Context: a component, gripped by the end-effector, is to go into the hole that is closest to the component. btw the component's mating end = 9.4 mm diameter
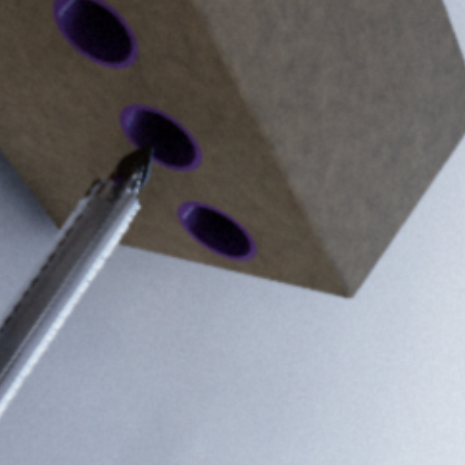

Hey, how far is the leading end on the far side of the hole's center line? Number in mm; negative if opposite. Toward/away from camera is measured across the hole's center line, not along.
-5.5
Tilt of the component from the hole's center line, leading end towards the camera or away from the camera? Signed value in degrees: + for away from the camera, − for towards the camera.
-2.3
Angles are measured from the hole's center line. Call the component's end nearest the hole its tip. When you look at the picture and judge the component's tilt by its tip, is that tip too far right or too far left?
The tip is too far left.
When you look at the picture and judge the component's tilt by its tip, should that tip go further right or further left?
The tip should go further right.
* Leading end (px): (150, 146)
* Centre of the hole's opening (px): (159, 138)
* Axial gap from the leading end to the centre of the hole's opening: 5.3 mm
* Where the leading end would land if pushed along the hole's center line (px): (167, 125)
